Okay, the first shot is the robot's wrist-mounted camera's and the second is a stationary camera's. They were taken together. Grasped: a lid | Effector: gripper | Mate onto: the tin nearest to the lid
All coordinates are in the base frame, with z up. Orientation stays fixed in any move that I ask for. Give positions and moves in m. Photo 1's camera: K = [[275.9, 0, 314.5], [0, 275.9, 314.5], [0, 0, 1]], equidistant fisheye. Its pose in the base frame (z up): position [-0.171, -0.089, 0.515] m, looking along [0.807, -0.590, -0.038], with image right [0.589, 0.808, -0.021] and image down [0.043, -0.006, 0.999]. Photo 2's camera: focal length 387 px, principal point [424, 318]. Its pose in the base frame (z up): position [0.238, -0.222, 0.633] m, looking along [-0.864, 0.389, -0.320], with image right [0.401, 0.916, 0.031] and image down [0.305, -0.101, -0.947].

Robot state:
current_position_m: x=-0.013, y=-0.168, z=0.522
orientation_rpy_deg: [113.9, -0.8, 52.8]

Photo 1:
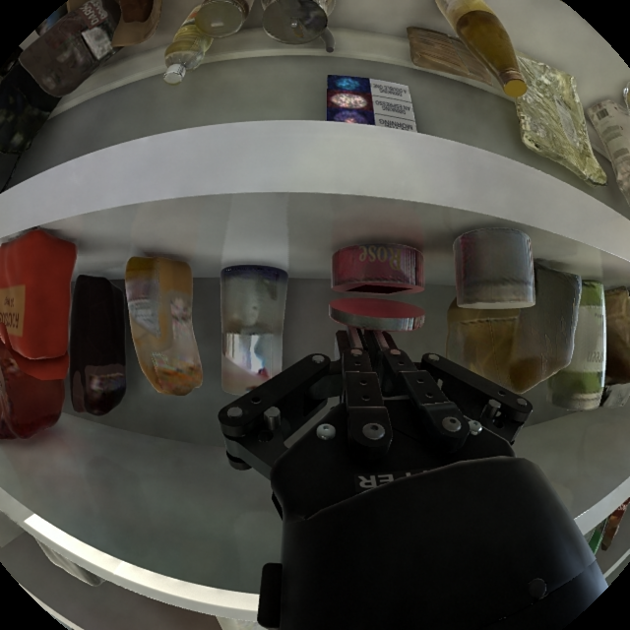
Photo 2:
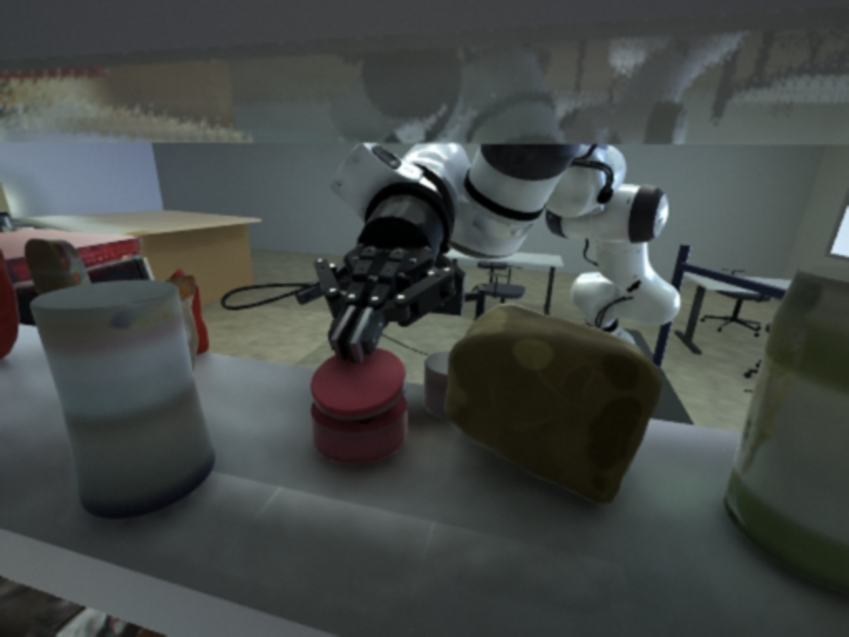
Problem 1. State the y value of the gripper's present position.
-0.168 m
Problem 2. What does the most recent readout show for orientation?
[113.9, -0.8, 52.8]
